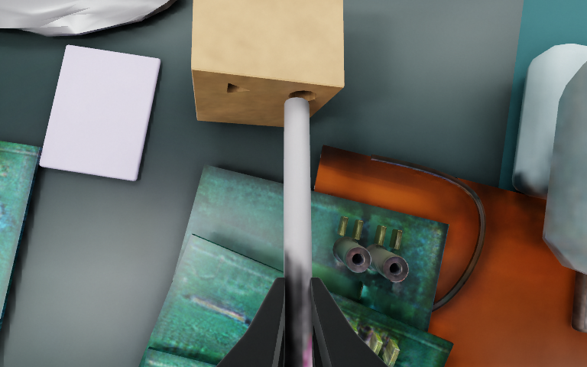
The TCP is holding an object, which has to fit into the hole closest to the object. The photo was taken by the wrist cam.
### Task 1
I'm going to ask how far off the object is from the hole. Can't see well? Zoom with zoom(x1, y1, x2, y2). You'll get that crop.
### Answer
zoom(240, 90, 380, 230)
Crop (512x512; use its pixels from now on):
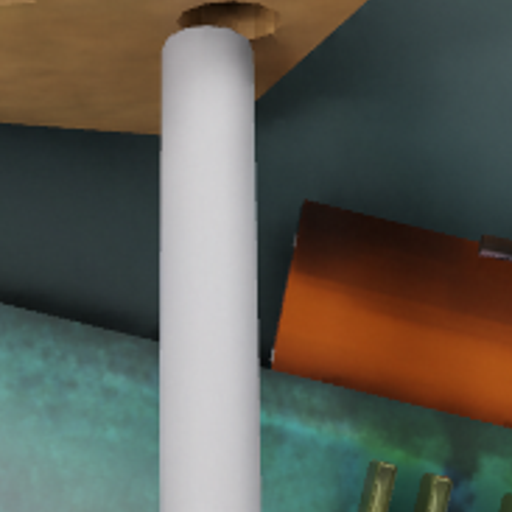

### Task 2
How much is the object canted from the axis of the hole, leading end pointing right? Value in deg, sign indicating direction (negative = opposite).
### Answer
0

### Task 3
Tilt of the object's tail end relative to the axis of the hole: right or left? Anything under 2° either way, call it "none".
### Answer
none

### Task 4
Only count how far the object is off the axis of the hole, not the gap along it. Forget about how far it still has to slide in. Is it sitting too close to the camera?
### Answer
No

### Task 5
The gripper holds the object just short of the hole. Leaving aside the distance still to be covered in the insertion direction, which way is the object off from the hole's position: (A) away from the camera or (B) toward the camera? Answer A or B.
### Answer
A

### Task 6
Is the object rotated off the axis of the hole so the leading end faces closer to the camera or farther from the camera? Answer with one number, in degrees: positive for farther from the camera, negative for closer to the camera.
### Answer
9

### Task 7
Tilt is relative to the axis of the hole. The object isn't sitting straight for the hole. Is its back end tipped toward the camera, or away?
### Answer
Toward

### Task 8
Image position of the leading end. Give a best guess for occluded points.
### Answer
[207, 45]

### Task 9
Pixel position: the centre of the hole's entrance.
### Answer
[229, 22]

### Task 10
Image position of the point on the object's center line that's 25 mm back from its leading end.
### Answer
[208, 263]

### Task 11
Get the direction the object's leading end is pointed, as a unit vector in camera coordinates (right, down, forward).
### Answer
[0.00, -0.97, 0.23]

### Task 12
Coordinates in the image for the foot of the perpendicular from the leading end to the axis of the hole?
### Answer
[230, 39]
